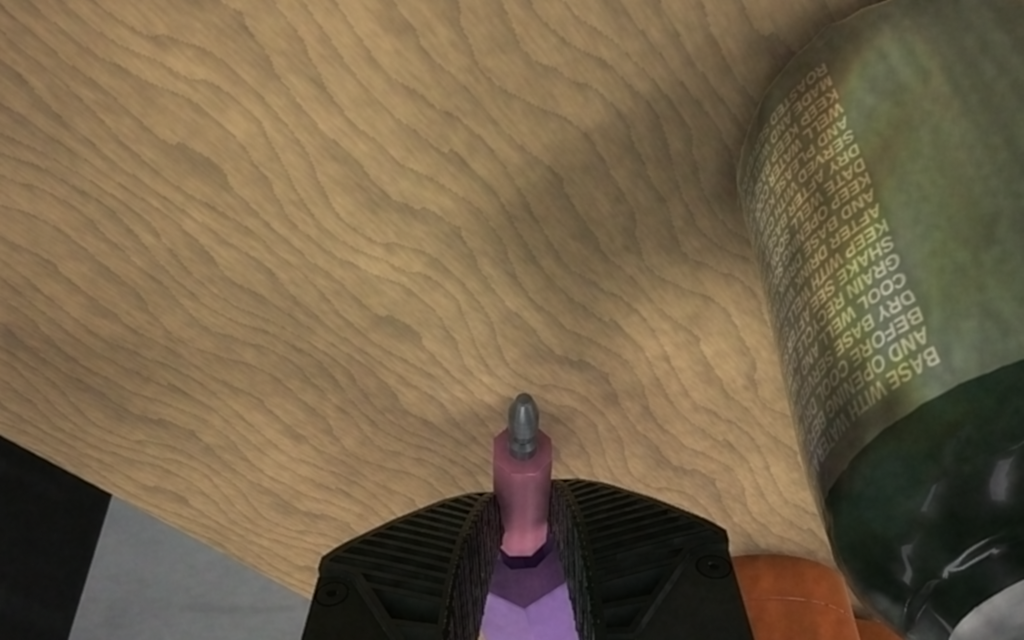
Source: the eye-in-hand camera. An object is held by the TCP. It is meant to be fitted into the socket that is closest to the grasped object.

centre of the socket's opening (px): (522, 541)
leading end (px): (519, 532)
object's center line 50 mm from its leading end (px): (523, 416)
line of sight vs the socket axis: 29°
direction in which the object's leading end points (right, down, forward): [-0.01, 0.62, 0.78]
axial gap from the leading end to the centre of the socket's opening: 4.0 mm
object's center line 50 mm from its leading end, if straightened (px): (483, 407)
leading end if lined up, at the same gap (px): (520, 533)
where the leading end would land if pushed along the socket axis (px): (522, 540)

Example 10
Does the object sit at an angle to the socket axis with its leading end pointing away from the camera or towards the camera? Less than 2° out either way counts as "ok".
away

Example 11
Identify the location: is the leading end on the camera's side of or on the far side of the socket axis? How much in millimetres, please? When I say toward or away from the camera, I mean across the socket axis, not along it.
far side, 0.3 mm

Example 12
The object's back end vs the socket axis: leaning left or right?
right
